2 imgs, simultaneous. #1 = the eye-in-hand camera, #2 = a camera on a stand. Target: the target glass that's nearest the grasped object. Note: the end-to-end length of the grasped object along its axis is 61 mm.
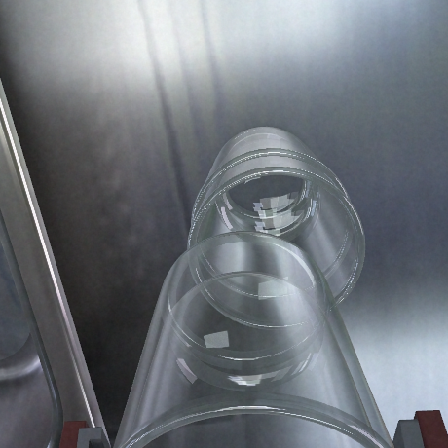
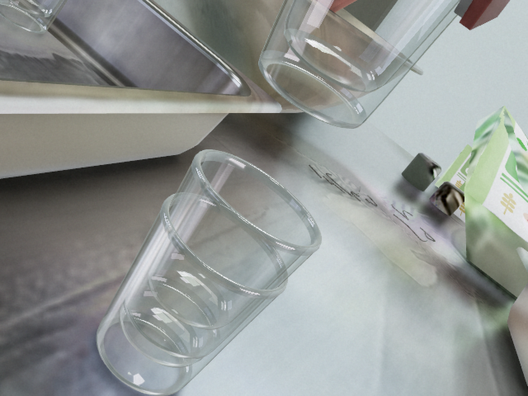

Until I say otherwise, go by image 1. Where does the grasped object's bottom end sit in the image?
[244, 298]
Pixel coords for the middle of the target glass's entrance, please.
[275, 253]
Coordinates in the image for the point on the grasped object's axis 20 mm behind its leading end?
[246, 354]
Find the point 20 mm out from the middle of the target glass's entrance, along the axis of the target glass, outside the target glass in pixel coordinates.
[280, 283]
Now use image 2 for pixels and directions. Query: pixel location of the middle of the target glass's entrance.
[261, 196]
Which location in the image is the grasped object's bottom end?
[309, 93]
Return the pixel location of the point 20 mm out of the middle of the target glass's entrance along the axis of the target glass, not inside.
[295, 150]
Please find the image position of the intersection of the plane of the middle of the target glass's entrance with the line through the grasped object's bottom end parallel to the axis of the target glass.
[248, 177]
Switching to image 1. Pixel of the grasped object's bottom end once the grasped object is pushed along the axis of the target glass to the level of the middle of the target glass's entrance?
[242, 241]
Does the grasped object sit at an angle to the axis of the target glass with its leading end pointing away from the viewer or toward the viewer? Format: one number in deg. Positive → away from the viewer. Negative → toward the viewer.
-10
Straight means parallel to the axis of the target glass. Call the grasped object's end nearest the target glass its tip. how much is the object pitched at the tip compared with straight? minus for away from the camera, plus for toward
+10°
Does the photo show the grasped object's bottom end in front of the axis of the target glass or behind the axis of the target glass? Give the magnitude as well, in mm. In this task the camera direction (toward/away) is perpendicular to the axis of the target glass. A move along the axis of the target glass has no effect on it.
5 mm in front
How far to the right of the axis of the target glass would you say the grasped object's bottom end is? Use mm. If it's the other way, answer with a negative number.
-9
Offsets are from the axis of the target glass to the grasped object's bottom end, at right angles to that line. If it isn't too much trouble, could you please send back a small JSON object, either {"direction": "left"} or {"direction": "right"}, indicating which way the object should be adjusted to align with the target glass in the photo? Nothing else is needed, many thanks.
{"direction": "right"}
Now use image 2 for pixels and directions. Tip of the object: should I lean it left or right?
Left.
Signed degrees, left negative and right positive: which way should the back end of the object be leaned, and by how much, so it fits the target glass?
+4°
